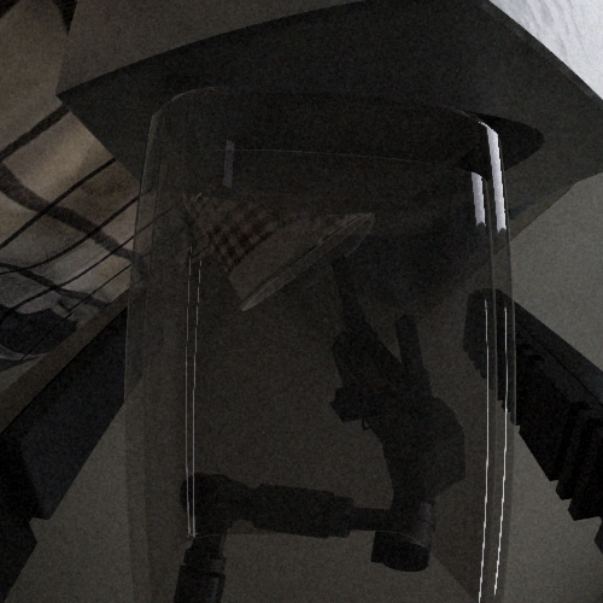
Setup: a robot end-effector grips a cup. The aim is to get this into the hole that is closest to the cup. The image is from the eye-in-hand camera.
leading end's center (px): (316, 158)
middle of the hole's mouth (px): (356, 162)
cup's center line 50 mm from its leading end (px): (311, 421)
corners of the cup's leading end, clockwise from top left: (141, 80), (519, 113), (410, 205), (188, 195)
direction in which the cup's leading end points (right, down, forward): [0.01, -1.00, 0.08]
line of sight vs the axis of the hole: 72°
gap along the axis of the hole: 2 mm
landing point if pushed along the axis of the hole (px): (316, 149)
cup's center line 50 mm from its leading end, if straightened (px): (308, 417)
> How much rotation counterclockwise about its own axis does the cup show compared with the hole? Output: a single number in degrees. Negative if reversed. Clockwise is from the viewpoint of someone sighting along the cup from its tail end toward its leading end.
-1
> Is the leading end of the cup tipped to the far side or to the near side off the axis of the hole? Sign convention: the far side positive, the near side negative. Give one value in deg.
4
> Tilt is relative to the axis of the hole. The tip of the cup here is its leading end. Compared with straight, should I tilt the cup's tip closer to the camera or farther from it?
Closer to the camera.
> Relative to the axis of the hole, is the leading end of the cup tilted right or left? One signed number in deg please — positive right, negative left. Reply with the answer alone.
-1
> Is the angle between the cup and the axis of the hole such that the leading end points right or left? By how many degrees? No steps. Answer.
left, 1°
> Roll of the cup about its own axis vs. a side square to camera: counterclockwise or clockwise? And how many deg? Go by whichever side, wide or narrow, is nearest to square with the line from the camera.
clockwise, 7°
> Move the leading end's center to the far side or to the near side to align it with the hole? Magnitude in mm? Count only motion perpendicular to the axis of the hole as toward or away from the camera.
far side, 8 mm
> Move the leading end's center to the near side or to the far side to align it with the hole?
far side
